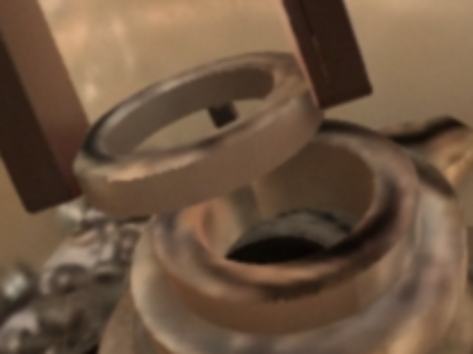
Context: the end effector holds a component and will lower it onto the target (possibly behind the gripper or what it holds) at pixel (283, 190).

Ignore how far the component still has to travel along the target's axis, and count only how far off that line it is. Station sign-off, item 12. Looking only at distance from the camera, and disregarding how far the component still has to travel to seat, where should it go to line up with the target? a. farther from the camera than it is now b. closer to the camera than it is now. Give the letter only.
b
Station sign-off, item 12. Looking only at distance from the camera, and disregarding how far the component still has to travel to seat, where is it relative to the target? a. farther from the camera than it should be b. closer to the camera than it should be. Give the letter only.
a
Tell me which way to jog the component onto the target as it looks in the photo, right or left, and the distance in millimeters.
Right, 8.4 millimeters
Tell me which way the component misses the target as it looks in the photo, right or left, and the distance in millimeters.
Left, 8.4 millimeters
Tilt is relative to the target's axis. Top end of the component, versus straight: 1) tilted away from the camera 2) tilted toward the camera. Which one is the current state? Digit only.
1
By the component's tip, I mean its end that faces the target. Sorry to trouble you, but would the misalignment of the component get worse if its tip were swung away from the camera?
No
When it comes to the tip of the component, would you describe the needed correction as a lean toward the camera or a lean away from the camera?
Away
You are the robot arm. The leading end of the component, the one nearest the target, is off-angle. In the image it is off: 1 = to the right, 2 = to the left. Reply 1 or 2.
1
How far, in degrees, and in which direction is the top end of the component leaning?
3° to the left
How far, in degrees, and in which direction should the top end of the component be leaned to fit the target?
3° to the right
